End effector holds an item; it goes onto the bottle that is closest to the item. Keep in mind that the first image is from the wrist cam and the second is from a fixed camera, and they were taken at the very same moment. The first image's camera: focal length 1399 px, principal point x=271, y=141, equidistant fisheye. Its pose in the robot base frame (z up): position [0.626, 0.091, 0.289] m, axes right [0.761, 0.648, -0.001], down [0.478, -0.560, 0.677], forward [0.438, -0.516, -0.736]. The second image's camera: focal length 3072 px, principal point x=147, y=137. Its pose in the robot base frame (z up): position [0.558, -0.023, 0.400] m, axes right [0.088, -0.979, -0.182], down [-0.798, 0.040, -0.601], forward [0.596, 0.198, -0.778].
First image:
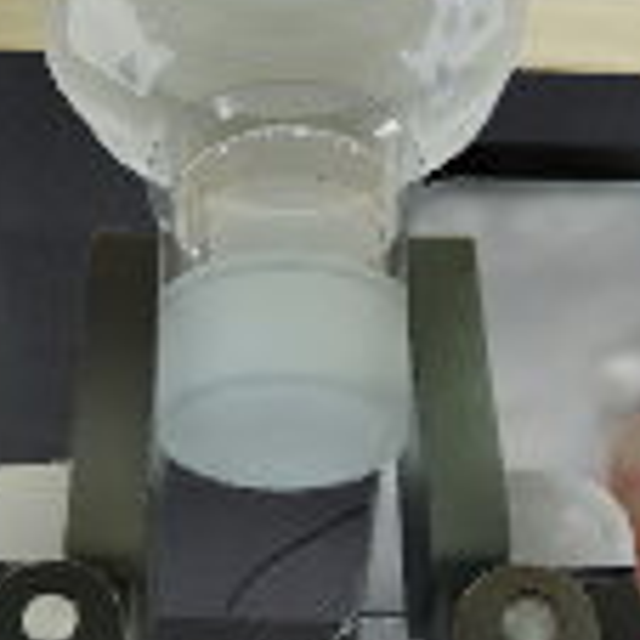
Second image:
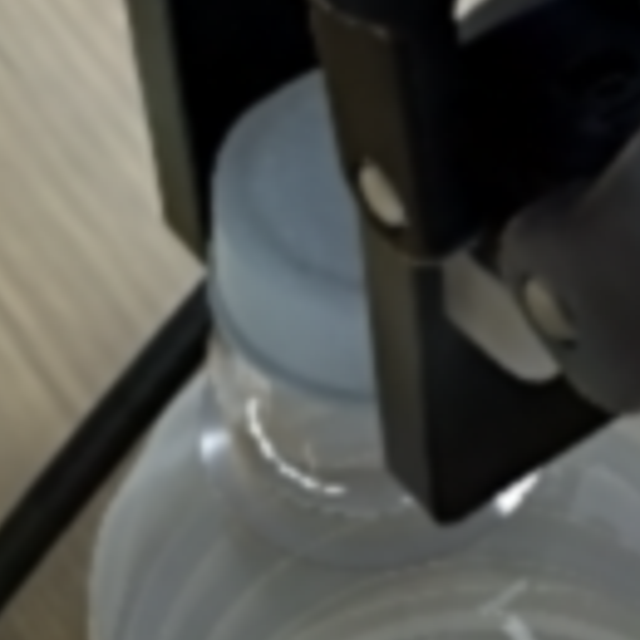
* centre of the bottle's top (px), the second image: x=359, y=335
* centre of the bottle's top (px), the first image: x=286, y=264

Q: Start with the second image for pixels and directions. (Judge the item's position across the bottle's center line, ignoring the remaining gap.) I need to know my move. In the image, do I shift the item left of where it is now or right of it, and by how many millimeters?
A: Left of it, 3.2 mm

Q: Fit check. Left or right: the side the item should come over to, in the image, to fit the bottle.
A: Left
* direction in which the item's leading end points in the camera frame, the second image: [0.08, 0.66, 0.74]
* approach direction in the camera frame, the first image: [0.00, -0.68, 0.74]
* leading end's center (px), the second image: x=385, y=270
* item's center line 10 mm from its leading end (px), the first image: x=284, y=416
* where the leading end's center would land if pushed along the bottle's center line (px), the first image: x=284, y=286
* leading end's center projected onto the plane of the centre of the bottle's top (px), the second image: x=394, y=313
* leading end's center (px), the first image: x=284, y=331

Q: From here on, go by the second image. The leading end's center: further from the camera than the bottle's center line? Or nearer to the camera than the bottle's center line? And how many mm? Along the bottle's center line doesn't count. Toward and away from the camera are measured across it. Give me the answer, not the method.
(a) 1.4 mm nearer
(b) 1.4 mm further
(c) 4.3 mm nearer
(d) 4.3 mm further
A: b
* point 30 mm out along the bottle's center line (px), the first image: x=288, y=509

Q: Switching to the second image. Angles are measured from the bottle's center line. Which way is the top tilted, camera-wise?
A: Away from the camera.

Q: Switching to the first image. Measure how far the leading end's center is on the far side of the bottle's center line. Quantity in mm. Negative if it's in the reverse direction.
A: 3.5

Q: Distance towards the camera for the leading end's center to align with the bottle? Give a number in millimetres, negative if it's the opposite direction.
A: 3.5
